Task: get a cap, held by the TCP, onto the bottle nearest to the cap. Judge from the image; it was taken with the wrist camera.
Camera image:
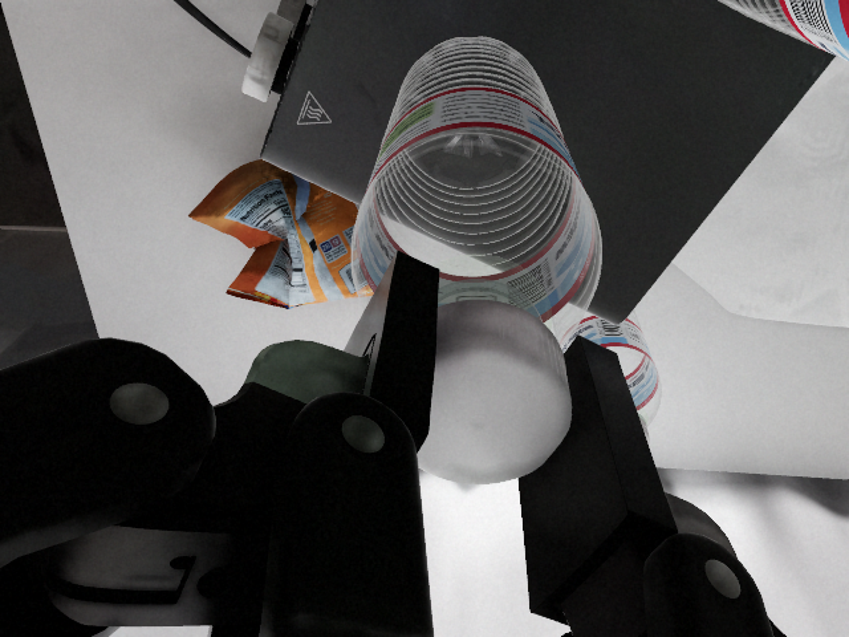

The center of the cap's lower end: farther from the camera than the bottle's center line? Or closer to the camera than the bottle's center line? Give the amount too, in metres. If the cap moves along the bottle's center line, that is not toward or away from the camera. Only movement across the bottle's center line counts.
closer, 0.0145 m
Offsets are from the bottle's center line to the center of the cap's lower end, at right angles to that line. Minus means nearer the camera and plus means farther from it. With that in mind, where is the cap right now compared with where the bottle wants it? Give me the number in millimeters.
-14.5 mm
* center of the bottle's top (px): [476, 341]
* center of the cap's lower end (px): [476, 374]
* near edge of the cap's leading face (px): [476, 299]
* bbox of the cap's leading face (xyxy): [390, 299, 565, 439]
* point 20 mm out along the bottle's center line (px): [476, 404]
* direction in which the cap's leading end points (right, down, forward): [0.05, -0.54, 0.84]
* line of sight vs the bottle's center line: 35°
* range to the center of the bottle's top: 13.6 cm
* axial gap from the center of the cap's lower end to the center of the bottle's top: 0.0301 m
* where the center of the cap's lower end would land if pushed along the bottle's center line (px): [475, 279]
